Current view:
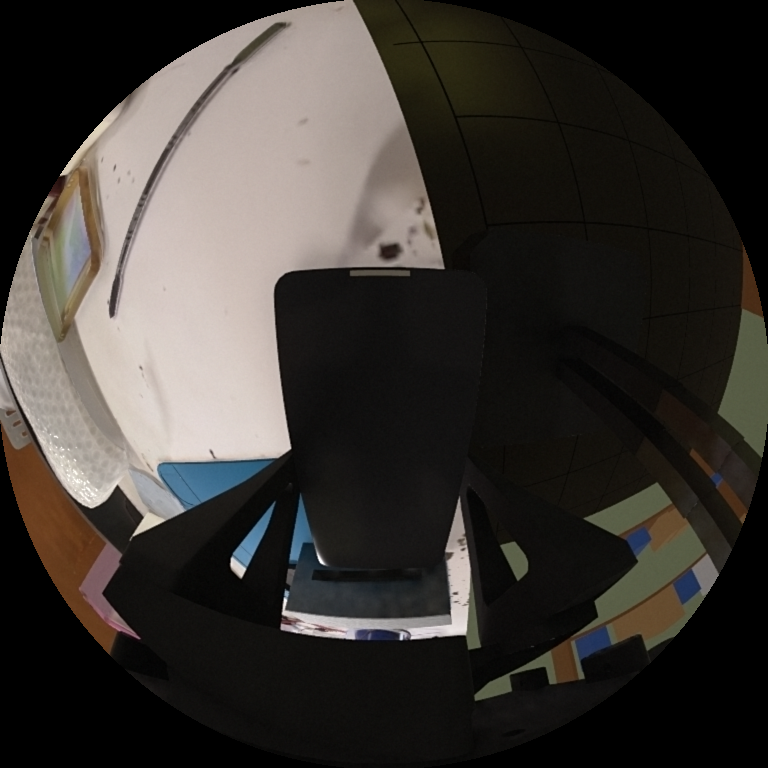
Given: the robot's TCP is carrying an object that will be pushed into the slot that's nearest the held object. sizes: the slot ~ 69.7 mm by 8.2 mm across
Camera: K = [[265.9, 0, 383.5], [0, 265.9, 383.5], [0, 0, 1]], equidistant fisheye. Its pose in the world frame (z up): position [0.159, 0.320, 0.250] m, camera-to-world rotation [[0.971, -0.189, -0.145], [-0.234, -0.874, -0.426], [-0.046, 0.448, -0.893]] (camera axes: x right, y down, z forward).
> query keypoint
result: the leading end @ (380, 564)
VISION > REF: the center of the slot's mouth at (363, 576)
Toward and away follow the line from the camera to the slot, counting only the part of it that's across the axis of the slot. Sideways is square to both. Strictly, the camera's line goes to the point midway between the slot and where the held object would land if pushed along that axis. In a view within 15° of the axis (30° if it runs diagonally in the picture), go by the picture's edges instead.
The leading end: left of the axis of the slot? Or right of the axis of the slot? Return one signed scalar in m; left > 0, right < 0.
-0.0124
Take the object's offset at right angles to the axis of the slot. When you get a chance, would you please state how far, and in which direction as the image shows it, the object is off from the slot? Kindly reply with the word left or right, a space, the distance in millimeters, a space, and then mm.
right 12.4 mm
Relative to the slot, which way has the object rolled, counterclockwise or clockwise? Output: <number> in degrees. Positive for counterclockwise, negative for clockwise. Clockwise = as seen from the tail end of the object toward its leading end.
4
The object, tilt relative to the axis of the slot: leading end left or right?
Left
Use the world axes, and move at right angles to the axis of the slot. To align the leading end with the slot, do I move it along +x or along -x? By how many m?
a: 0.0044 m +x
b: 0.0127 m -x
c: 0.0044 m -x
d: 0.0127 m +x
b
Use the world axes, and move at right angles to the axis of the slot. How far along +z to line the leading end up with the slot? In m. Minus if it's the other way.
0.0034
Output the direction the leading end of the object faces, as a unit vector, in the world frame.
[-0.23, -0.96, 0.12]
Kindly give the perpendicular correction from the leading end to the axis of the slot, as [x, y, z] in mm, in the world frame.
[-12.7, 0.0, 3.4]
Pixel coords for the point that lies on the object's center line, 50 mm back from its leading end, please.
(380, 507)
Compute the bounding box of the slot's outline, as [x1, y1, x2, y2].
[311, 566, 421, 580]
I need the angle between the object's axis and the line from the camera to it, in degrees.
32°
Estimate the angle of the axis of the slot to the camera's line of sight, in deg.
28°
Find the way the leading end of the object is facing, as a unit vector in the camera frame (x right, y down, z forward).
[0.00, 0.94, 0.33]
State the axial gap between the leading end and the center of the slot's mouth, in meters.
0.0103 m
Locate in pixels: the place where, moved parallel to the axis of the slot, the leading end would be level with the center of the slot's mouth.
(384, 570)
